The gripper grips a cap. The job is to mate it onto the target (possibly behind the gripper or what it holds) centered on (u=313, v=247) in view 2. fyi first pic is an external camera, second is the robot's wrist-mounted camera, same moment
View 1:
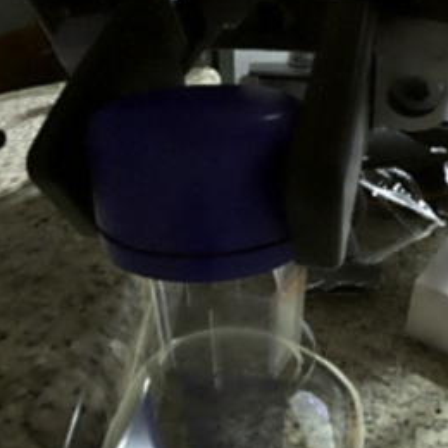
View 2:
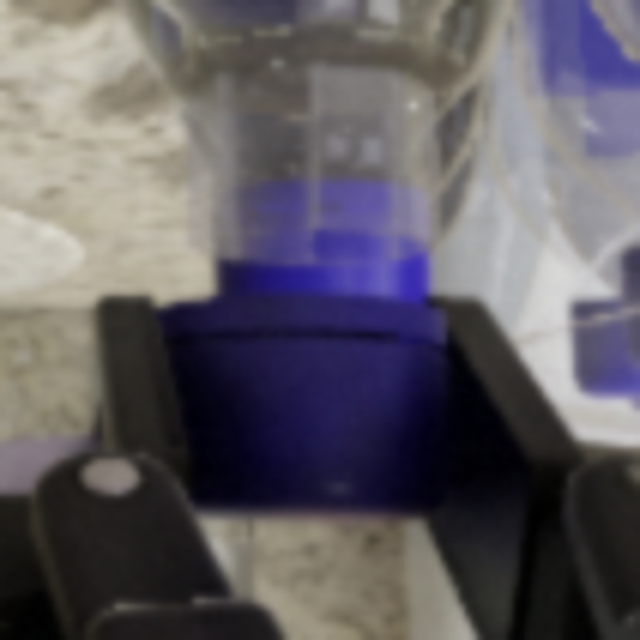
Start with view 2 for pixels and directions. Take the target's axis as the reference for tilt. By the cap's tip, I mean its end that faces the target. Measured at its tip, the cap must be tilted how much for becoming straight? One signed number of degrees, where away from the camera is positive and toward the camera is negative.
-3°

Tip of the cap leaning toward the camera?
No

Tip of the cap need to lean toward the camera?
Yes

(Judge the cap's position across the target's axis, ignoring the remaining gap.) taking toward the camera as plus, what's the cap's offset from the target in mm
-2 mm

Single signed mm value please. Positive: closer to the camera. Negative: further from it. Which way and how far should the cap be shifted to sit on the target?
2

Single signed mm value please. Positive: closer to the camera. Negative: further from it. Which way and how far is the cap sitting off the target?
-2

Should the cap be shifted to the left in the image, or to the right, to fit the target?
It should be shifted to the right.
